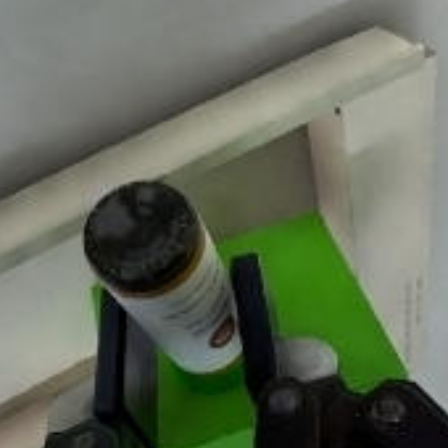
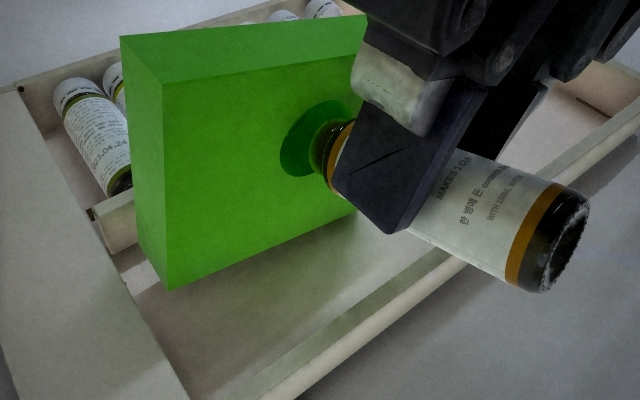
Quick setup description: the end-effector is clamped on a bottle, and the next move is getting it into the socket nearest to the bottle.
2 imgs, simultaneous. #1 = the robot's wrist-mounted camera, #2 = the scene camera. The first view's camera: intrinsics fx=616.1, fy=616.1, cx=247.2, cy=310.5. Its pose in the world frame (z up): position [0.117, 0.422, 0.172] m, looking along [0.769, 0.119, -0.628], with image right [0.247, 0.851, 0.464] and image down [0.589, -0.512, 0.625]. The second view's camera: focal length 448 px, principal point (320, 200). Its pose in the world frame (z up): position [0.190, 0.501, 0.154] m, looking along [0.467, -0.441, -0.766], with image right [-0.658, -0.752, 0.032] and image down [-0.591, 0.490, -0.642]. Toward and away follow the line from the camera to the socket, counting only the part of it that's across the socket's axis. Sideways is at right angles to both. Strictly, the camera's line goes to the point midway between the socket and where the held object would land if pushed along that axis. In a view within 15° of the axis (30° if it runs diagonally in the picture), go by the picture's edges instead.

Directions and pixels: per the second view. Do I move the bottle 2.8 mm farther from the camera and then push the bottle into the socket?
No. Swing the bottle's rear end 14° down in the image and 8° farther from the camera, pivoting on its leading end. Then make that move, and slide it straight in.

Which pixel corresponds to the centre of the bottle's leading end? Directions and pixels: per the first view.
(215, 346)

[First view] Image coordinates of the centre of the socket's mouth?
(215, 354)

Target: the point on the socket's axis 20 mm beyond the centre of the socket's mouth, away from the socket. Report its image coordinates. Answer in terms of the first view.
(198, 314)

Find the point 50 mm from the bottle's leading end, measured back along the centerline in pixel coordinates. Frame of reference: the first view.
(166, 272)

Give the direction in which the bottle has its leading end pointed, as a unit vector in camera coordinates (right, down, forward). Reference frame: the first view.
[0.17, 0.38, 0.91]

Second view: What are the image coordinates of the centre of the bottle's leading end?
(330, 147)

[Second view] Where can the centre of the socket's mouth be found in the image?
(317, 140)

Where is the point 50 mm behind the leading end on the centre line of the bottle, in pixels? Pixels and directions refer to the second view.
(479, 210)

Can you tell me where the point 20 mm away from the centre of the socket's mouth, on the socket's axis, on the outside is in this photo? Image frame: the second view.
(358, 177)

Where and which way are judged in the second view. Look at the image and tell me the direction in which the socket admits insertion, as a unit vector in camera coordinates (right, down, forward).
[-0.61, -0.62, 0.49]

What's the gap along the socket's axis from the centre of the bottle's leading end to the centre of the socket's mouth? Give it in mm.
7.4 mm

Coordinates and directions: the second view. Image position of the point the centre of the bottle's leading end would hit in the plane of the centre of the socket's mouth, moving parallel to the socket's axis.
(316, 133)

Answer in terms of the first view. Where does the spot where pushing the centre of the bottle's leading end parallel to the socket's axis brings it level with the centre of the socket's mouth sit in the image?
(221, 359)

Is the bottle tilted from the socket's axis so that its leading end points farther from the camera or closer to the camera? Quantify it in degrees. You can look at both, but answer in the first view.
farther, 16°

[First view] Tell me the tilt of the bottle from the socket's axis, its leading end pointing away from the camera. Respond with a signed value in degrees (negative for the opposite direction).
16
